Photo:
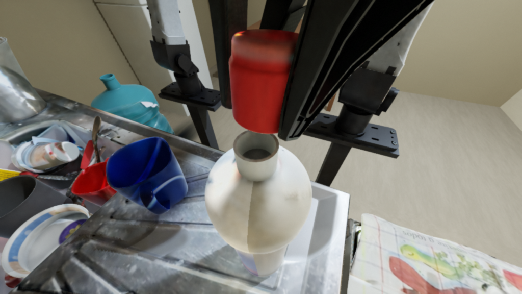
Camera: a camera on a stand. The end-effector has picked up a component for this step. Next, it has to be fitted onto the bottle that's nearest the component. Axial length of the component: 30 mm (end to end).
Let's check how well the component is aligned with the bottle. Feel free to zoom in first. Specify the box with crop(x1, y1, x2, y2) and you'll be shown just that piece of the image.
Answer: crop(150, 0, 350, 200)
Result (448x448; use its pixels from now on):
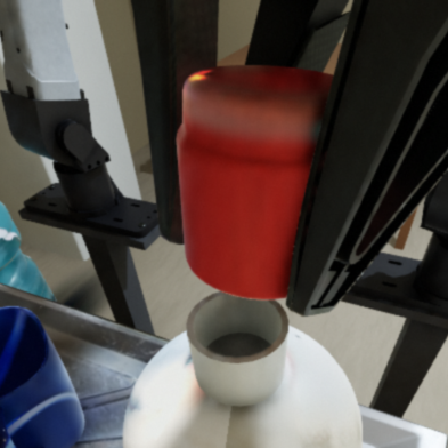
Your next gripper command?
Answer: Tilt the component's top 3.8 degrees left and 4.1 degrees to the near side, pivoting on its lower end. Shift the component 4.7 mm left and 2.6 mm to the near side. Then guide it straight on.
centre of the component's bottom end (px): [259, 258]
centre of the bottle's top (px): [237, 322]
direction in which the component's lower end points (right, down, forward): [-0.05, 0.73, 0.69]
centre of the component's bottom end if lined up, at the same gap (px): [234, 267]
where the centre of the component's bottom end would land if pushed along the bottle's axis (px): [258, 313]
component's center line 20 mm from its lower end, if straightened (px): [259, 153]
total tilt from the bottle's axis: 5.6 degrees
